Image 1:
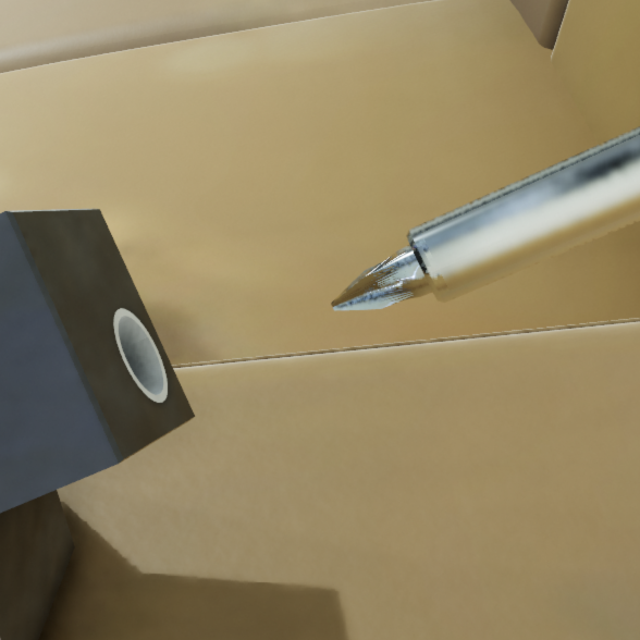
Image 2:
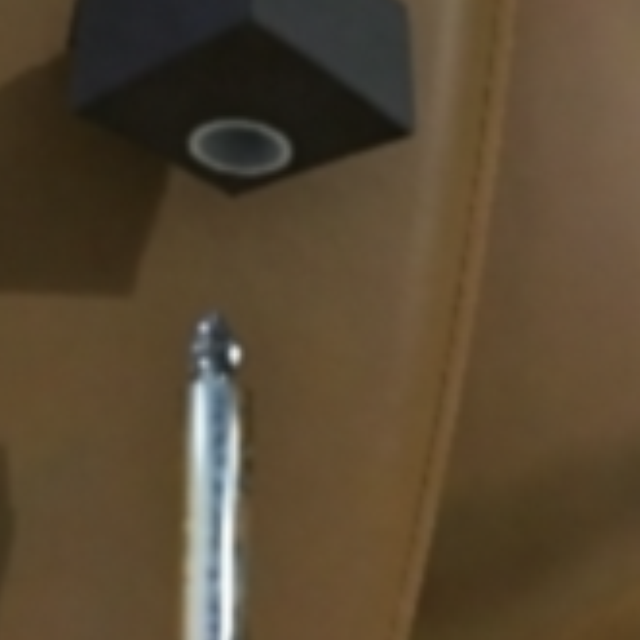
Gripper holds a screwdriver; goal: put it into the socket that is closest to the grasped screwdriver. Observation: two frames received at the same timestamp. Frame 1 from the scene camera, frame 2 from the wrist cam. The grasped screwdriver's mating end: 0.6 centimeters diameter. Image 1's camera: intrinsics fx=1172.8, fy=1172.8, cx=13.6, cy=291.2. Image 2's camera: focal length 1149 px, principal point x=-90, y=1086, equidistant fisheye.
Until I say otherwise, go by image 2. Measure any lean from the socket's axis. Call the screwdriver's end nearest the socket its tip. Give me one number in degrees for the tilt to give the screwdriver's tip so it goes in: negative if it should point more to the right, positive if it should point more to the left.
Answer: -3°

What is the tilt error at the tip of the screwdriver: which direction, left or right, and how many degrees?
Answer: Left, 3°

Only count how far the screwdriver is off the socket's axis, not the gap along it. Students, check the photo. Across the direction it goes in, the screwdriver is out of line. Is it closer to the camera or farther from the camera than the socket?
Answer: Farther

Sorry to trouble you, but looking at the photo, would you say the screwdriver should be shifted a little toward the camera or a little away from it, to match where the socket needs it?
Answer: toward

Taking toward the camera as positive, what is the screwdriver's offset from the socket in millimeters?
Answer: -3 mm

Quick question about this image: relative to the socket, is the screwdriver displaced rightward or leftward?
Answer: It's displaced leftward.

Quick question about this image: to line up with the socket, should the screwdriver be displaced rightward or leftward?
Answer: It should be displaced rightward.

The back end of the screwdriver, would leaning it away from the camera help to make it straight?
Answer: No

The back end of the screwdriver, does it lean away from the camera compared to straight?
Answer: Yes
